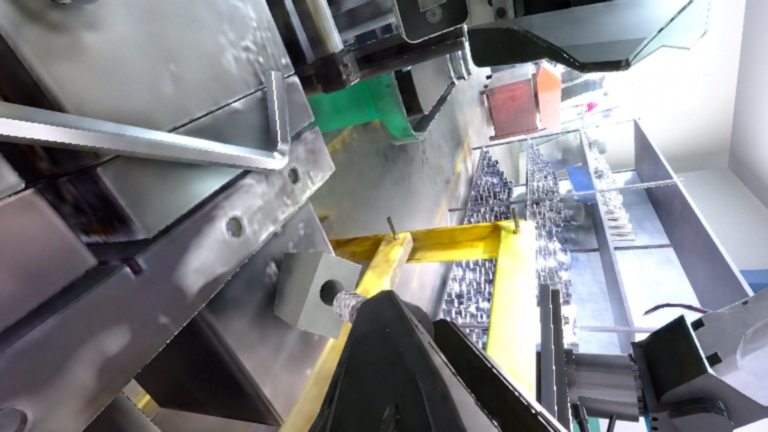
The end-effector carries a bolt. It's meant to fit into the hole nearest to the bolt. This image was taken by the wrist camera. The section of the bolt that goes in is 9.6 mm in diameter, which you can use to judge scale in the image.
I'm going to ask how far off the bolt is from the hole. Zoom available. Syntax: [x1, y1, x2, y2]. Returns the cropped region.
[290, 250, 390, 350]
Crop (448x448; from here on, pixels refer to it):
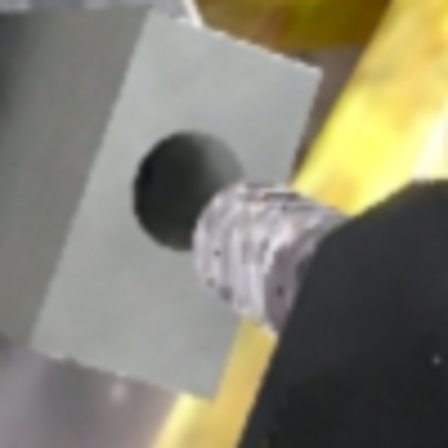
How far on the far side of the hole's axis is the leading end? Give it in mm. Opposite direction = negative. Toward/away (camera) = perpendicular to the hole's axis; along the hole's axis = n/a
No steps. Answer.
-2.5
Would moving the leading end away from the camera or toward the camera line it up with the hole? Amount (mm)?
Away, 2.5 mm
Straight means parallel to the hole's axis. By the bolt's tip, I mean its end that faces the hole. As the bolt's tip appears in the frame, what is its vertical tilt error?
Tip tilted up
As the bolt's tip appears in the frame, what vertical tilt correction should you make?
Tip tilted down
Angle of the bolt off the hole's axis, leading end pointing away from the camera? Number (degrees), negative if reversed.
+2
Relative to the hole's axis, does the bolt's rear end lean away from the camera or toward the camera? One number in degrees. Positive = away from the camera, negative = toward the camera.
-2
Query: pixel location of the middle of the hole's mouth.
(189, 190)
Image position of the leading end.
(249, 240)
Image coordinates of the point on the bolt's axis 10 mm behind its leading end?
(293, 265)
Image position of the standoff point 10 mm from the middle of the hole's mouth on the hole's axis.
(229, 200)
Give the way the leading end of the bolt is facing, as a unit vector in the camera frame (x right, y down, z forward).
[-0.41, 0.04, 0.91]
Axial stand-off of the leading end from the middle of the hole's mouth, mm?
22.4 mm
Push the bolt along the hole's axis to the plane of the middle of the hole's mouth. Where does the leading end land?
(155, 212)
